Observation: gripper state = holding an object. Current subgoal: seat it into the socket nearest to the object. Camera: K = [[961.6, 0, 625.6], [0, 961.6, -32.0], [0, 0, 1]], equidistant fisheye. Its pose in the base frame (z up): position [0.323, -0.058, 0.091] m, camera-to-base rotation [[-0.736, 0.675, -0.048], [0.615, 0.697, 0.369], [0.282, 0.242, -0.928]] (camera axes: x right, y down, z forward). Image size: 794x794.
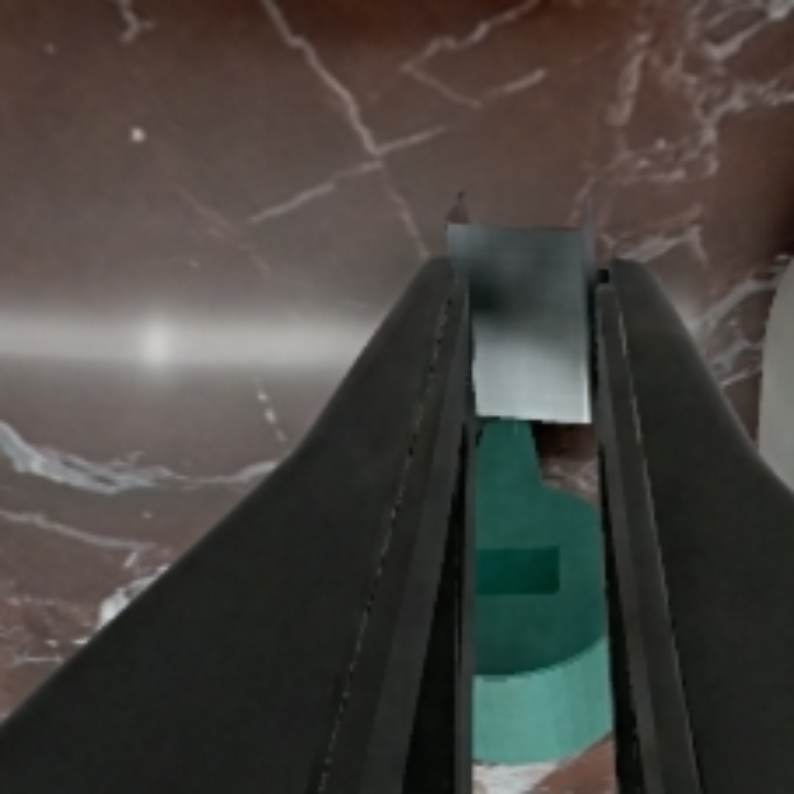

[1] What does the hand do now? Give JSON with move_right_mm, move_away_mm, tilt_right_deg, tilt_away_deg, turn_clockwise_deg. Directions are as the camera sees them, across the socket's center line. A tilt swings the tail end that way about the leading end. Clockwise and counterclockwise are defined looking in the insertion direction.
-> {"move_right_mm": -6.9, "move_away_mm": 5.4, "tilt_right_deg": -1, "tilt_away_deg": 0, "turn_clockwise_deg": -10}
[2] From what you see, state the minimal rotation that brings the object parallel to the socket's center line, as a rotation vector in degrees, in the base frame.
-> [0, 0, 1]
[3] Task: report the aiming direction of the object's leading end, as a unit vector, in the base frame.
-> [0.62, 0.78, -0.01]
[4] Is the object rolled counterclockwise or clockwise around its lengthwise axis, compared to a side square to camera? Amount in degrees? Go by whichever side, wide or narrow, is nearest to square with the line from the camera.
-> Clockwise, 13.8°
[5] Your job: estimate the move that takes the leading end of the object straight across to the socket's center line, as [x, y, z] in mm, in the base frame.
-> [5.0, -3.9, -6.1]
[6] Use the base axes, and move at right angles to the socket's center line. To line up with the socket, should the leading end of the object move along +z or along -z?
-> -z
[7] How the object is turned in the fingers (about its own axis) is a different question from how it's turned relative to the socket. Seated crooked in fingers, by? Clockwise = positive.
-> +9.9°
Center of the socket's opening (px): (500, 571)
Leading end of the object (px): (535, 400)
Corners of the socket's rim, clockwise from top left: (444, 549), (558, 546), (559, 593), (440, 595)
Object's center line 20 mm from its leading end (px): (521, 239)
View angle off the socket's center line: 39.6°
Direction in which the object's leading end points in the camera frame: [0.02, 0.96, 0.26]
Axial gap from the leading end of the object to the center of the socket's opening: 34.1 mm
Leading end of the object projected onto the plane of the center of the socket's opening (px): (559, 596)
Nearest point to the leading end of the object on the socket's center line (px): (467, 375)
